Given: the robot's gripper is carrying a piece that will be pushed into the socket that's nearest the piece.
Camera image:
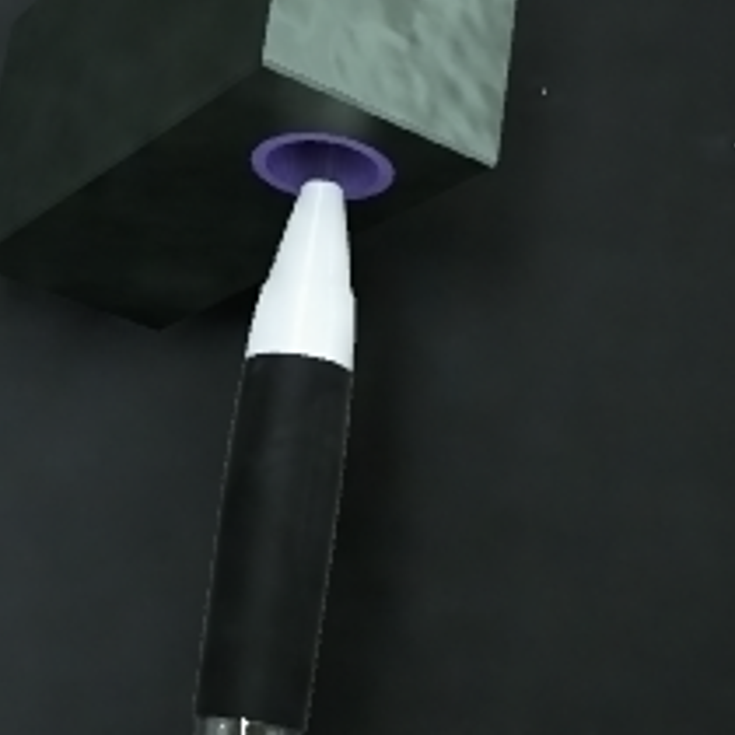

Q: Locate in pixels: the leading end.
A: (323, 187)

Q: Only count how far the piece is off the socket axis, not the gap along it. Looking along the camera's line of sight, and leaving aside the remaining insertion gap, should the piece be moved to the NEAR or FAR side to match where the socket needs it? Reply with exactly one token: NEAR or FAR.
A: FAR

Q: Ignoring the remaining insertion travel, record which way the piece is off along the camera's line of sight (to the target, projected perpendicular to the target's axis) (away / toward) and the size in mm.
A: Toward, 2 mm

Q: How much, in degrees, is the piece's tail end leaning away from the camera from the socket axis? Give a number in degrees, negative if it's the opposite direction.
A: 5

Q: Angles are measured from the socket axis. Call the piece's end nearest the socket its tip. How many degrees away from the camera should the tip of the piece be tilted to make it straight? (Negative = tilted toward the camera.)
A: 5°

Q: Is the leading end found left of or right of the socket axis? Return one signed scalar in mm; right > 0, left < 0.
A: 0

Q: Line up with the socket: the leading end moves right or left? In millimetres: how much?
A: 0 mm

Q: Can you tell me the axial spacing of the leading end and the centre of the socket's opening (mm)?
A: 3

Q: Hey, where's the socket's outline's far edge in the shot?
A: (318, 193)

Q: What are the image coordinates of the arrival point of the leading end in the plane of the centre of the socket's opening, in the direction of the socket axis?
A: (327, 158)

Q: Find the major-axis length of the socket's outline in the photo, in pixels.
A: 116

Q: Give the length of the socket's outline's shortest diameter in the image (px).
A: 52

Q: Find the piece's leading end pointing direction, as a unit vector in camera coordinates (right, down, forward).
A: [0.15, -0.97, 0.19]

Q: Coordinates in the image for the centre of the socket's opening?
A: (322, 167)

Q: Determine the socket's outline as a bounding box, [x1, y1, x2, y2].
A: [265, 140, 379, 194]

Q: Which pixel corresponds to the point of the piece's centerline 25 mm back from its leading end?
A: (289, 432)

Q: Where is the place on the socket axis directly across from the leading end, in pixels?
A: (318, 196)

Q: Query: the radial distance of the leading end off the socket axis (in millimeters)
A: 2
